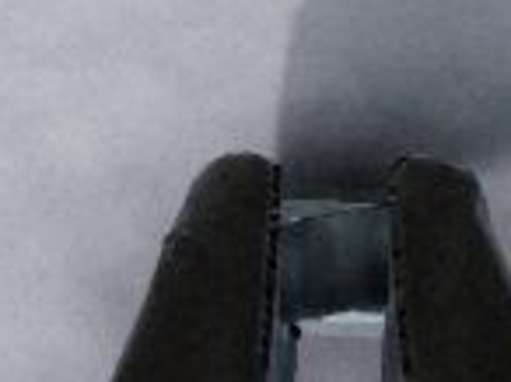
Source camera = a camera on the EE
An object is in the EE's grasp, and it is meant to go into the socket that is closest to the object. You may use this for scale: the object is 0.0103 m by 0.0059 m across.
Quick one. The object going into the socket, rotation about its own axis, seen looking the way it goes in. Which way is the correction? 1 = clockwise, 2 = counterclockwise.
1

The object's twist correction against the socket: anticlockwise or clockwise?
The twist correction is clockwise.

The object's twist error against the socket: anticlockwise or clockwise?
The twist error is anticlockwise.

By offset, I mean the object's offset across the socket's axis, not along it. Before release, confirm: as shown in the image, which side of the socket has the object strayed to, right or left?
Right

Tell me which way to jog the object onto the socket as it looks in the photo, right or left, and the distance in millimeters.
Left, 1.8 millimeters

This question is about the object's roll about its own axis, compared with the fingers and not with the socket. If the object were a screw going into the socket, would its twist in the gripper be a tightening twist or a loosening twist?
It would be a loosening twist of 10.8 degrees.
